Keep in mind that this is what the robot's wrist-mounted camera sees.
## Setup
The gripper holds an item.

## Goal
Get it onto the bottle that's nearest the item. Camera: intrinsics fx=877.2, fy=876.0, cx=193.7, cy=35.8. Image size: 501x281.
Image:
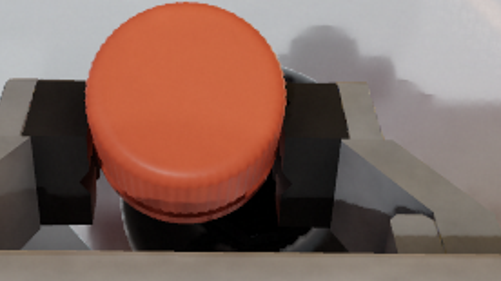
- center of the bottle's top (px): (263, 172)
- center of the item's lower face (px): (186, 132)
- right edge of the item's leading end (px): (278, 133)
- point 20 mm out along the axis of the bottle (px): (271, 163)
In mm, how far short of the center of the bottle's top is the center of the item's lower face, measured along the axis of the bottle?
Hard to tell when looking along the axis: roughly 3 to 19 mm. A side view would help.
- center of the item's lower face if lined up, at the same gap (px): (266, 169)
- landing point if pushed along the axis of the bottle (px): (187, 137)
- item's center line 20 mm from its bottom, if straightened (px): (182, 116)
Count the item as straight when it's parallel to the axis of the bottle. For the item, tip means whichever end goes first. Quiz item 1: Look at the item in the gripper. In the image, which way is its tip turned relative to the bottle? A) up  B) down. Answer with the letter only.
B
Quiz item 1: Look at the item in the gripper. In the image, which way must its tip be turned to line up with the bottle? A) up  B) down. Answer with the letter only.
A
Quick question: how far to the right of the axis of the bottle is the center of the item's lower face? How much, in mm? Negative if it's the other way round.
-13.1
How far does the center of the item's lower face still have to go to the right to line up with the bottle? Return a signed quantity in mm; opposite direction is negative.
13.1
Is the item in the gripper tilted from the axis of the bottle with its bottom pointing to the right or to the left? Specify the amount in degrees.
left, 1°
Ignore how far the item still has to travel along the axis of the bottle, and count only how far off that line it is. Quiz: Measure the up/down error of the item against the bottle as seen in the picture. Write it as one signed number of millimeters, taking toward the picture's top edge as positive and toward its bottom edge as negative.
+6.0 mm
